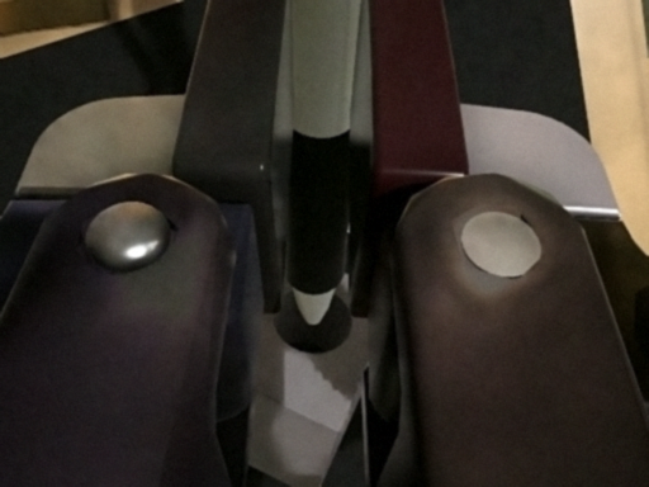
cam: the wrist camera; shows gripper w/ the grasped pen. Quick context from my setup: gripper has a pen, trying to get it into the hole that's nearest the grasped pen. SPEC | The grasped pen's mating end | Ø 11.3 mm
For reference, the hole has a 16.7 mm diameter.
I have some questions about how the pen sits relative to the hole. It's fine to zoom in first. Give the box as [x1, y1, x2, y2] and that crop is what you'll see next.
[200, 170, 430, 400]
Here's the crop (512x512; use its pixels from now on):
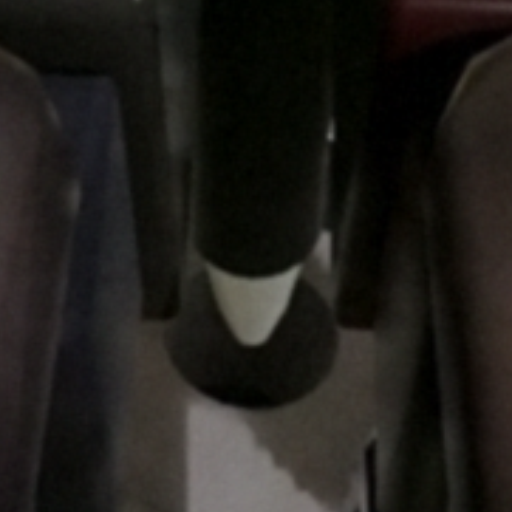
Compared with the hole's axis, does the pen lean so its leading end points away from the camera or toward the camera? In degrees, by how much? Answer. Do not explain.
Away, 5°
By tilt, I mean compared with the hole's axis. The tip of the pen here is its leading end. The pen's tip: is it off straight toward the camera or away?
Away, by 5°.
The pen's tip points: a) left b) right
b
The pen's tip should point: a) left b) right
a
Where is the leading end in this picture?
(251, 328)
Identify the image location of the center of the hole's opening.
(251, 332)
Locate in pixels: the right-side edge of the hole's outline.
(338, 349)
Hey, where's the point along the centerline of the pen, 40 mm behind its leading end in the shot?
(260, 42)
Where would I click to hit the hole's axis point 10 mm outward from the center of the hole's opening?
(263, 268)
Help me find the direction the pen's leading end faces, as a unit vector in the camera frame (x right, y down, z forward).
[-0.03, 0.60, 0.80]
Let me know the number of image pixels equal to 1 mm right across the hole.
10.6
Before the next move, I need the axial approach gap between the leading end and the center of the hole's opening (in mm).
1 mm
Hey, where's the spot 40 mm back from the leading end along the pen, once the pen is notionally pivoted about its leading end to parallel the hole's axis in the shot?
(313, 13)
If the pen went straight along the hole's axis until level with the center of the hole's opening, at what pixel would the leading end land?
(250, 334)
